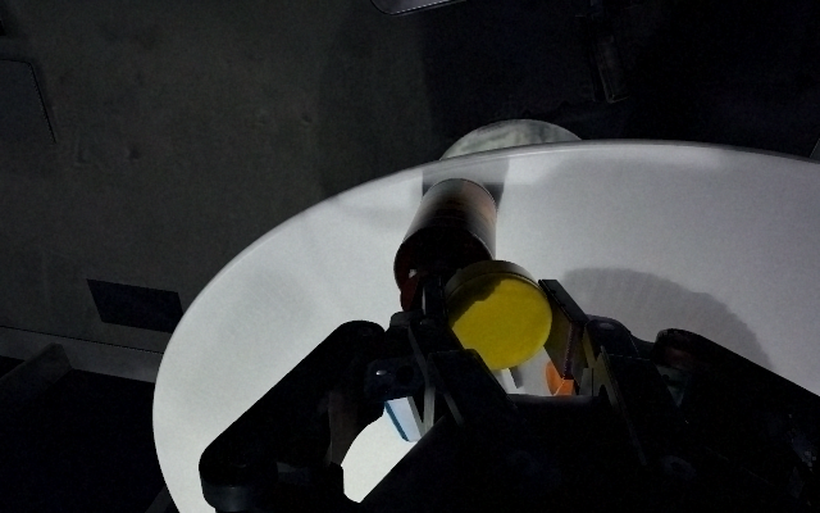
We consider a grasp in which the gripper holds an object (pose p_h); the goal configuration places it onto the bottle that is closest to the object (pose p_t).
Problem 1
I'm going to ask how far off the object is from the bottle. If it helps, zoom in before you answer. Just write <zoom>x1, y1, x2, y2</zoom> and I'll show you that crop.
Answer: <zoom>310, 110, 660, 460</zoom>
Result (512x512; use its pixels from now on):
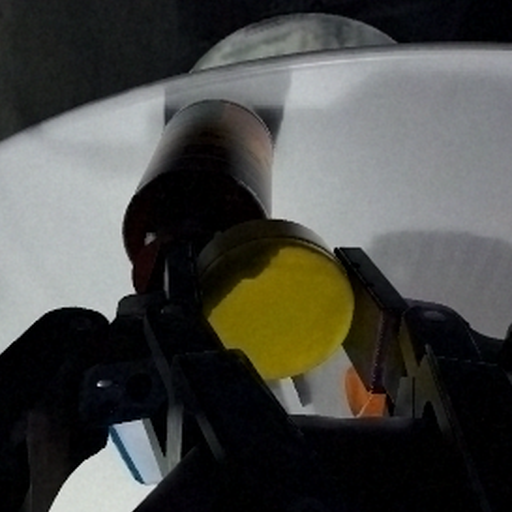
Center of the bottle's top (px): (185, 281)
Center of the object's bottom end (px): (263, 286)
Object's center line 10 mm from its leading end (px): (270, 307)
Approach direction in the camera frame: [0.19, -0.46, 0.87]
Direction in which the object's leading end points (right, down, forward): [0.00, -0.41, 0.91]
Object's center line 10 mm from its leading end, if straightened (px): (262, 308)
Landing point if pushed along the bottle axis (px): (264, 261)
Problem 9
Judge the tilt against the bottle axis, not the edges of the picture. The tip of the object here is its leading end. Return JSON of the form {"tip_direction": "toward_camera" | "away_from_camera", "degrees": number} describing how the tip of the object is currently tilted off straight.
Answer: {"tip_direction": "away_from_camera", "degrees": 4}
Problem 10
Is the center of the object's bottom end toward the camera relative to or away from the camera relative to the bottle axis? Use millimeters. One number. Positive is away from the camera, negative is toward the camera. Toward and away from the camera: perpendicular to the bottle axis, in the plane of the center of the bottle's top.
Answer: -11
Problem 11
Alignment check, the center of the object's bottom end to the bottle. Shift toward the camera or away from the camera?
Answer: Away
